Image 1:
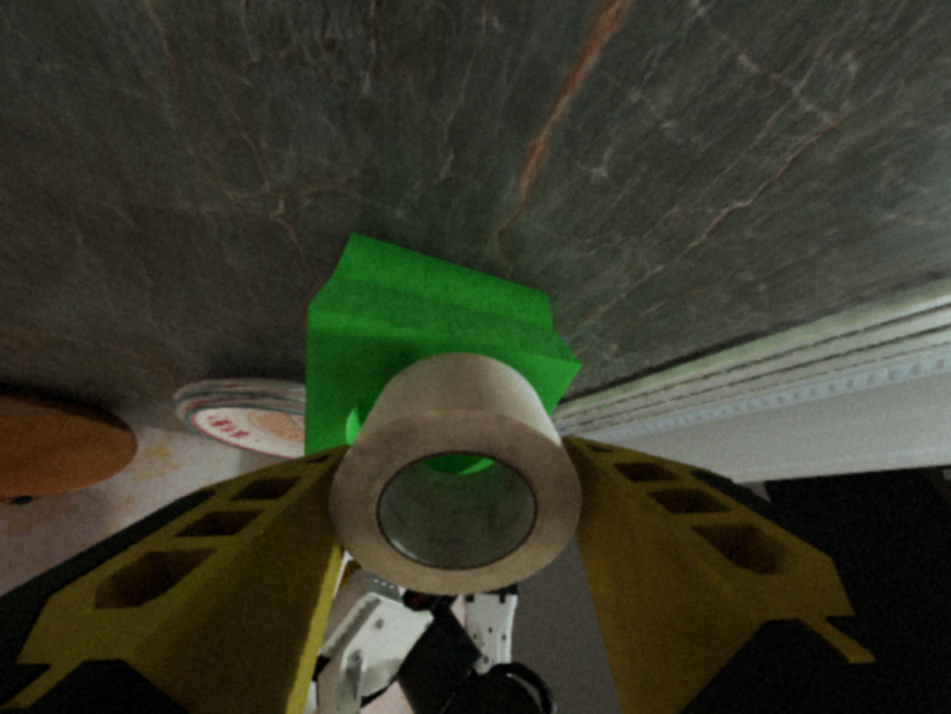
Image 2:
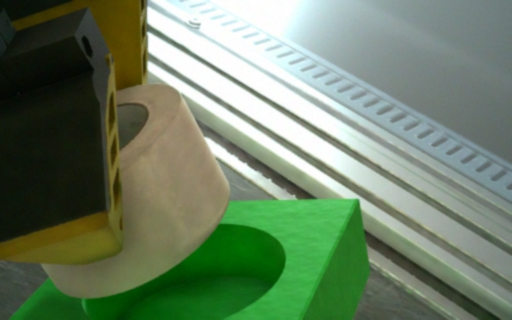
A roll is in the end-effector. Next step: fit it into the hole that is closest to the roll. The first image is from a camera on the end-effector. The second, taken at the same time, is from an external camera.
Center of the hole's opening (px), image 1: (427, 435)
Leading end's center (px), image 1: (459, 432)
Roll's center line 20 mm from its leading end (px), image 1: (458, 470)
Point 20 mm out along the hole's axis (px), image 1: (428, 476)
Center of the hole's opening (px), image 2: (183, 273)
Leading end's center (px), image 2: (141, 229)
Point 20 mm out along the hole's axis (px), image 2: (170, 219)
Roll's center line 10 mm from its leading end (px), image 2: (126, 206)
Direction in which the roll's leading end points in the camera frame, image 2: [0.40, 0.80, 0.45]
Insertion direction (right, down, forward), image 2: [0.18, 0.91, 0.38]
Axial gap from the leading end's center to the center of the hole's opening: 12 mm
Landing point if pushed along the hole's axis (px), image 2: (149, 260)
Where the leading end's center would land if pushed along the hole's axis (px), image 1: (456, 410)

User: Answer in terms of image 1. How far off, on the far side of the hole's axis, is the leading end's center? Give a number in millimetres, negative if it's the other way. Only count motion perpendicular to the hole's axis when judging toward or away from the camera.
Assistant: -13

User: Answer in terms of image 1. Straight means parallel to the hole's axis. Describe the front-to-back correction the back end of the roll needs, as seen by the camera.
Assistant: Leaning away from the camera

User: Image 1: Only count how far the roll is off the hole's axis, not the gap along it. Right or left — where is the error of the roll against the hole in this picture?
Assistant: Right

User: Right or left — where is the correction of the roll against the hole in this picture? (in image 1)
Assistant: Left

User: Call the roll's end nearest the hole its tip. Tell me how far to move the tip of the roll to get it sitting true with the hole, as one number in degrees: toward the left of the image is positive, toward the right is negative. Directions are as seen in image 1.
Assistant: 6°

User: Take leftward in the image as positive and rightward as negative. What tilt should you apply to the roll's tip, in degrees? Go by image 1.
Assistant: 6°

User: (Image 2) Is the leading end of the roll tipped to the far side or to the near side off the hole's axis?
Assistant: Far side
